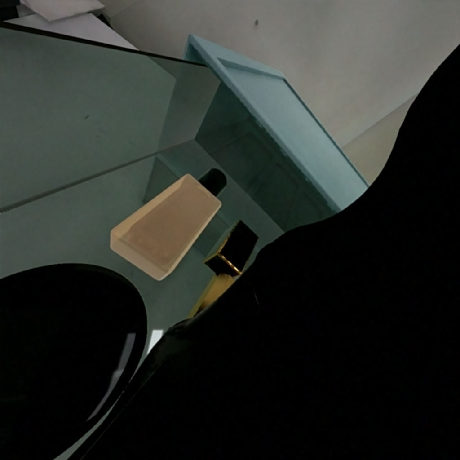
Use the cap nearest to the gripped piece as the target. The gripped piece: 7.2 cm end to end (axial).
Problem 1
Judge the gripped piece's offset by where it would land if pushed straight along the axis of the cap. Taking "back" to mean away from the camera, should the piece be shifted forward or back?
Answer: forward

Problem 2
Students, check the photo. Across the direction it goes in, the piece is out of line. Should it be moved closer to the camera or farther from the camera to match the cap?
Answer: Closer

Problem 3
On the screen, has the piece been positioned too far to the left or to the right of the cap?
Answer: It has been positioned too far to the right.

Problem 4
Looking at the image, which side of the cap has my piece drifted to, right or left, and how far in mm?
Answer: Right, 7 mm
